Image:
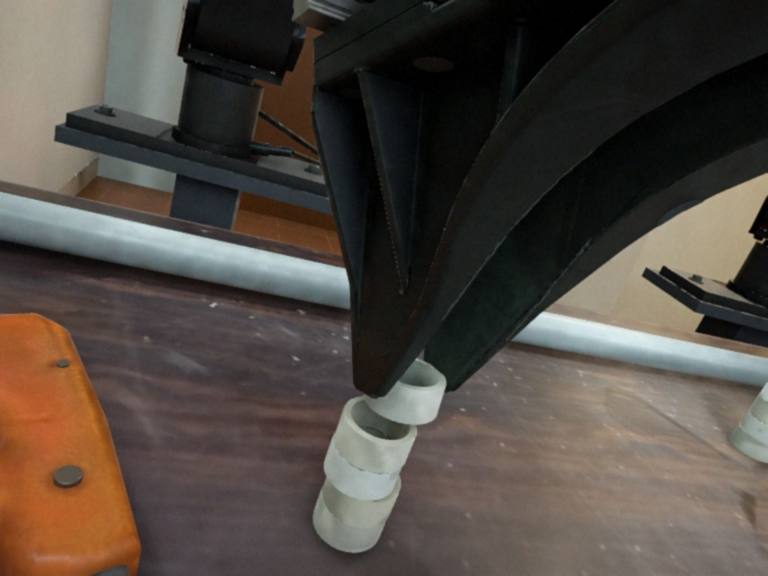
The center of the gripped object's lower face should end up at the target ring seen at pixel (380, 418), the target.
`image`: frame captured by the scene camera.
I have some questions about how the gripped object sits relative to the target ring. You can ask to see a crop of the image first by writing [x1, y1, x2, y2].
[330, 350, 490, 510]
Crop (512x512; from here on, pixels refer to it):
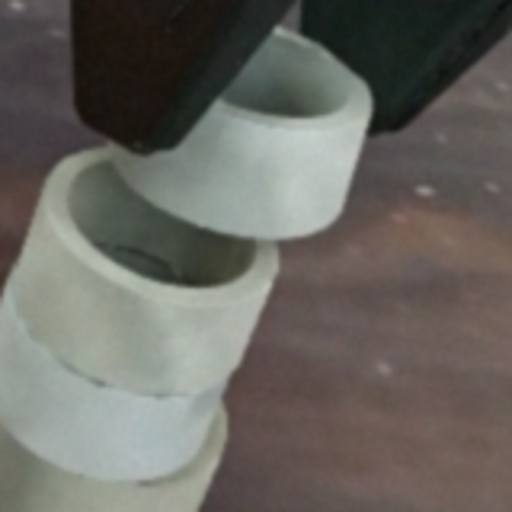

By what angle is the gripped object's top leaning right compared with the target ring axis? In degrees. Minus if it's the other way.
-4

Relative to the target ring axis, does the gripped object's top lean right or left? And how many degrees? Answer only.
left, 4 deg

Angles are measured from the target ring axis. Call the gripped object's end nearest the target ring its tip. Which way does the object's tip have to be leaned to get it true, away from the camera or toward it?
Away

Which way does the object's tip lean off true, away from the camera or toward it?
Toward

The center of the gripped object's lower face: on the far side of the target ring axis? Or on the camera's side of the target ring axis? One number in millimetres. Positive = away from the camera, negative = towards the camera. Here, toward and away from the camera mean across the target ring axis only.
5

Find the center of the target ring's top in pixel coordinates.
(163, 219)

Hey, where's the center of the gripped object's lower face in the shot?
(224, 172)

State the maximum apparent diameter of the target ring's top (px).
247 px

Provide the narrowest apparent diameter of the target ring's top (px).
139 px

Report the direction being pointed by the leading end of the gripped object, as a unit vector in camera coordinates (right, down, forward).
[-0.24, 0.93, 0.28]

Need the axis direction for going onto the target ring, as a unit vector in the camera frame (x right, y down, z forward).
[-0.30, 0.89, 0.35]

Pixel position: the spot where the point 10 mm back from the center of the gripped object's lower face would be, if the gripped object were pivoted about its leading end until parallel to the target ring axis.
(260, 77)

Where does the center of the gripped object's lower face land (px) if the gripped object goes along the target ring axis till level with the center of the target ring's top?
(212, 203)
